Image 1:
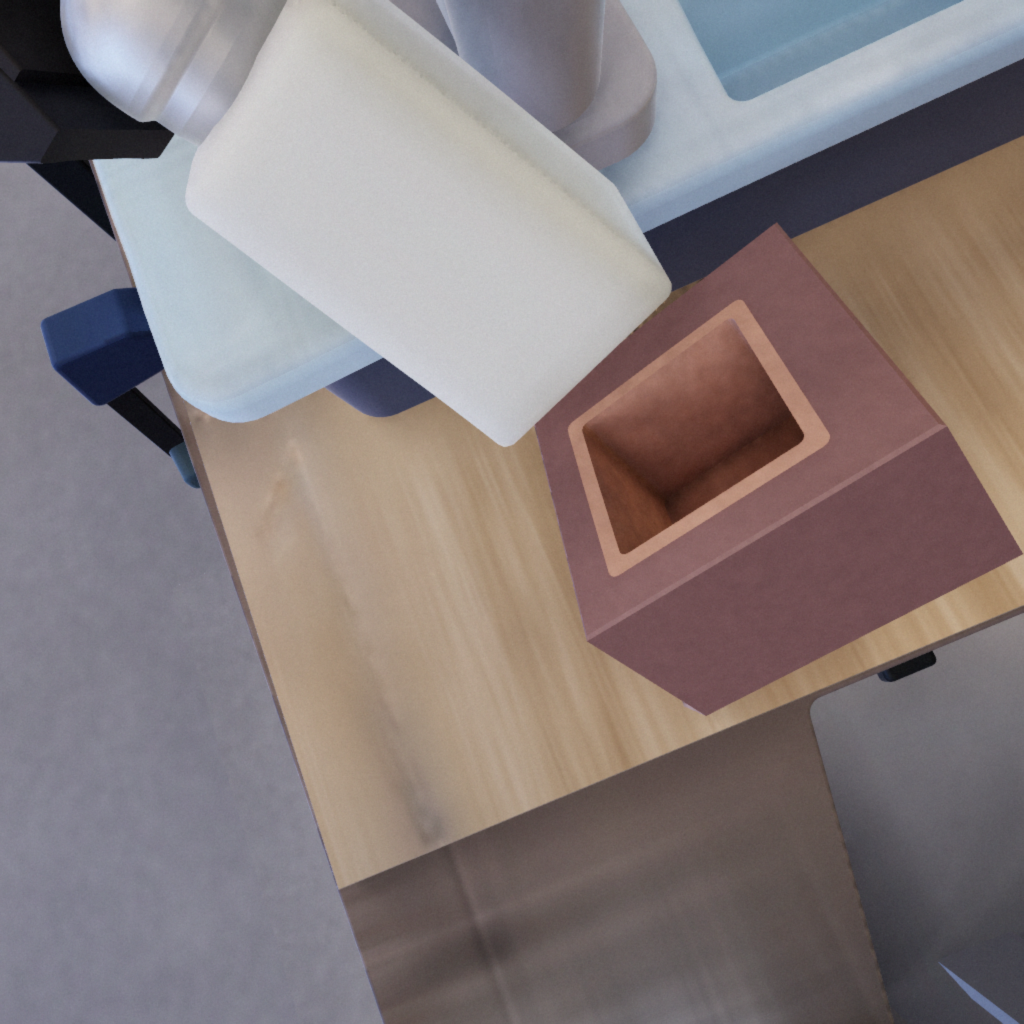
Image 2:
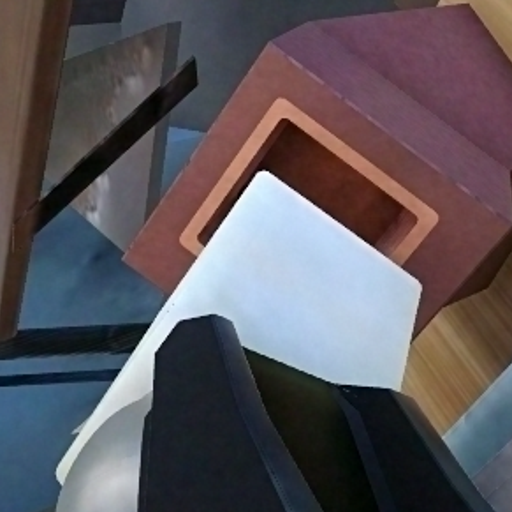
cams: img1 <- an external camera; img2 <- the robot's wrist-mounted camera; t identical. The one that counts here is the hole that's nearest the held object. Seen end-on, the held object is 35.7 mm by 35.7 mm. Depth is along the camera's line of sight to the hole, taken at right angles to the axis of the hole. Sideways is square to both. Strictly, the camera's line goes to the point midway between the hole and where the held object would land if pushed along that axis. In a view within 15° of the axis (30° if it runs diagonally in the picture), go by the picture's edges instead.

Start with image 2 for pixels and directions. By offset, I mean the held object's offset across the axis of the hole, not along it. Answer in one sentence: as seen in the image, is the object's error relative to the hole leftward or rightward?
Its error is rightward.
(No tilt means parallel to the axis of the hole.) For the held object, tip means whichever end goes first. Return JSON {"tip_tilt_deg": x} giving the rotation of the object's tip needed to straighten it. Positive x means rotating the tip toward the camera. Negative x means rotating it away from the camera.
{"tip_tilt_deg": 6}
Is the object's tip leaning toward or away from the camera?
It's leaning away from the camera.
